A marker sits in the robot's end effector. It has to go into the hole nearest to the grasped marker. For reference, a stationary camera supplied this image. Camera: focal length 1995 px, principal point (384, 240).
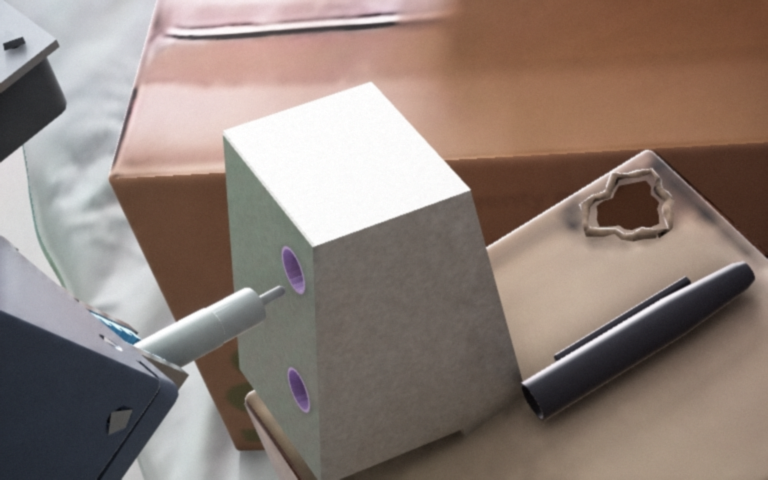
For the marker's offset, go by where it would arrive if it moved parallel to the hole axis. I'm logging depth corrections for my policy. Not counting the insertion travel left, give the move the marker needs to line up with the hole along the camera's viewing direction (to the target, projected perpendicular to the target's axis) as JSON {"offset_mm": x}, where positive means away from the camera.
{"offset_mm": -2.2}
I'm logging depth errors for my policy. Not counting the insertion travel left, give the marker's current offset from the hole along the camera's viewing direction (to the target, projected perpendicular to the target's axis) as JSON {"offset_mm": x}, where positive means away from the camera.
{"offset_mm": 2.2}
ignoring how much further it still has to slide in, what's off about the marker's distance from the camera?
it's too far
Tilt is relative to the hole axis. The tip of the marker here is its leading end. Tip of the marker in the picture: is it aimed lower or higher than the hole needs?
higher
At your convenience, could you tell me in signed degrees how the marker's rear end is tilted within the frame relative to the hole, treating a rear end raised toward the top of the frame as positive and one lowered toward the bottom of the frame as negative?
-6.6°
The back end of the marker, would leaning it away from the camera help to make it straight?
Yes
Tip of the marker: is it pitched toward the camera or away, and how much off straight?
Away, 14.1°
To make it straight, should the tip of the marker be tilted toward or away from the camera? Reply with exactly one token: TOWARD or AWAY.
TOWARD
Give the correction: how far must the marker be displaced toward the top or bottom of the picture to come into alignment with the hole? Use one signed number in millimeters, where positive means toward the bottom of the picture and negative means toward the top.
-3.5 mm
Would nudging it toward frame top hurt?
No
